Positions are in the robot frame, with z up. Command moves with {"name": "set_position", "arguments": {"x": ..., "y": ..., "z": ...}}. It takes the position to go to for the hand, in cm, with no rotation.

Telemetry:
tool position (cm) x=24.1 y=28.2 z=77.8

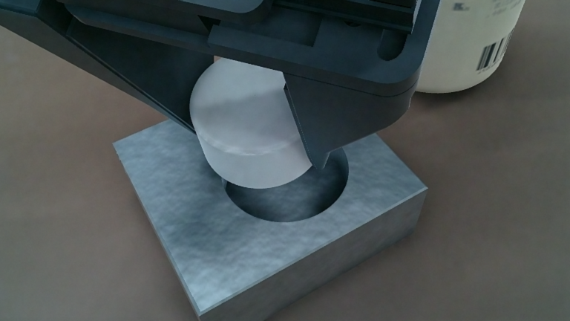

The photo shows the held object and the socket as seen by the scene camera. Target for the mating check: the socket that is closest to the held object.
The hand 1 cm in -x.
{"name": "set_position", "arguments": {"x": 23.1, "y": 28.2, "z": 77.8}}
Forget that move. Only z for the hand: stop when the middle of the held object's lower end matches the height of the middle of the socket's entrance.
{"name": "set_position", "arguments": {"x": 24.1, "y": 28.2, "z": 76.9}}
